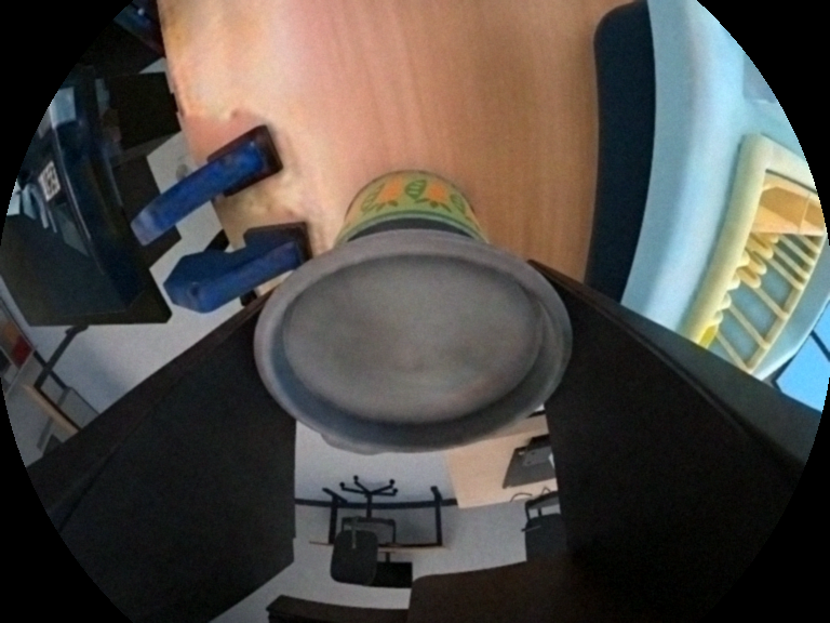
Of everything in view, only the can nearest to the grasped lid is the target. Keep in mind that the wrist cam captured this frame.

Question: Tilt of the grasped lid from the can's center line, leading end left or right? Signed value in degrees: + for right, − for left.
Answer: -0.5
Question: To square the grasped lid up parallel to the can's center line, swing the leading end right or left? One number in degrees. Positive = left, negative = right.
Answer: -0.5
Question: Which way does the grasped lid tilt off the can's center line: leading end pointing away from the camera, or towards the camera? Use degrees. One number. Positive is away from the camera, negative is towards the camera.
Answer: 1.0
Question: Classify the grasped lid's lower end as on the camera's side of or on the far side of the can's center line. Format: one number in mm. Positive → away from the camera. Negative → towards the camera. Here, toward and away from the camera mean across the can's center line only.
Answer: -11.9
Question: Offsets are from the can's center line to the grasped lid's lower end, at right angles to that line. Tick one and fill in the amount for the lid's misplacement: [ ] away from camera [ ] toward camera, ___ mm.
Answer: Toward camera, 11.9 mm
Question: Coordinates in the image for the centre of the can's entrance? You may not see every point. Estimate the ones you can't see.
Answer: (411,303)
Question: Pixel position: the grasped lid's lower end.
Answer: (413,354)
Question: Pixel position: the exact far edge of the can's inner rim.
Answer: (413,362)
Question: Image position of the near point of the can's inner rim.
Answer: (410,217)
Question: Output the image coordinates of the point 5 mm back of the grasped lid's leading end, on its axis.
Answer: (414,372)
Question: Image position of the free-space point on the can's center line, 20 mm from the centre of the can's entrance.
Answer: (412,348)
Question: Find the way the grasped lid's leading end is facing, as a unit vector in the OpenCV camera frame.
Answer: [-0.03, -0.63, 0.78]
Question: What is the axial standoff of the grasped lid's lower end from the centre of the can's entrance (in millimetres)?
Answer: 33.0 mm
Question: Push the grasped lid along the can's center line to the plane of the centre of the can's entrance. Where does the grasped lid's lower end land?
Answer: (411,273)
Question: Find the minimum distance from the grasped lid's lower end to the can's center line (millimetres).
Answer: 11.9 mm
